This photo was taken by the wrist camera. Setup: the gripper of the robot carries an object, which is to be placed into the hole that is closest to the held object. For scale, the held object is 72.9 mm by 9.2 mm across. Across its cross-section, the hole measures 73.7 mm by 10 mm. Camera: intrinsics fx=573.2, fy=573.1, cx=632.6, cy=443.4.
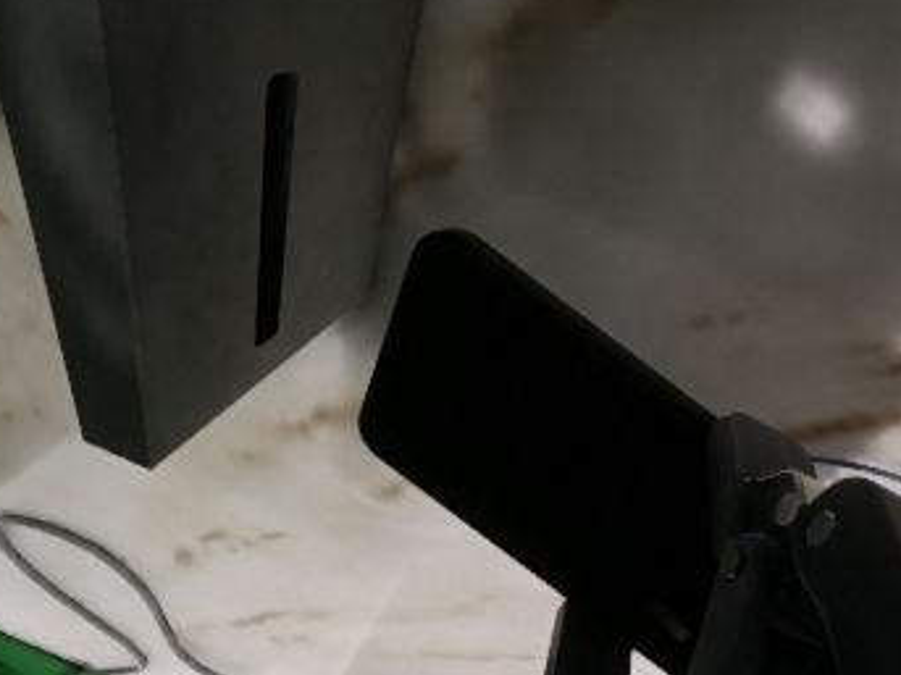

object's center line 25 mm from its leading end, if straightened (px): (482, 384)
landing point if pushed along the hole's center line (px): (252, 265)
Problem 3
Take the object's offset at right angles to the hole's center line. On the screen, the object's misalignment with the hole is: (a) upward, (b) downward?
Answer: (b) downward
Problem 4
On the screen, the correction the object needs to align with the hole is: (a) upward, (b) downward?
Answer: (a) upward
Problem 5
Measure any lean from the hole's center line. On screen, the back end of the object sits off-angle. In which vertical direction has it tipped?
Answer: Down
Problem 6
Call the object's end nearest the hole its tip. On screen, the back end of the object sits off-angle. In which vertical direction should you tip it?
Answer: Up
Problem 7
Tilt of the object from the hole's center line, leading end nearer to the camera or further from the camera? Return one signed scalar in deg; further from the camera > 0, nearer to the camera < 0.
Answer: 9.0
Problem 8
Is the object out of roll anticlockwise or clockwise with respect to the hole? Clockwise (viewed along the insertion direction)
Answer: clockwise
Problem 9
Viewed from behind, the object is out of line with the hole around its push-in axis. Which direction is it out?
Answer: Clockwise
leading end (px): (391, 337)
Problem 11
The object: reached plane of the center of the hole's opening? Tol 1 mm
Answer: no
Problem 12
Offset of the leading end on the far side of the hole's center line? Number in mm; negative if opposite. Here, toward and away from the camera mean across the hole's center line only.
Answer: -1.1
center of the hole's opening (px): (273, 229)
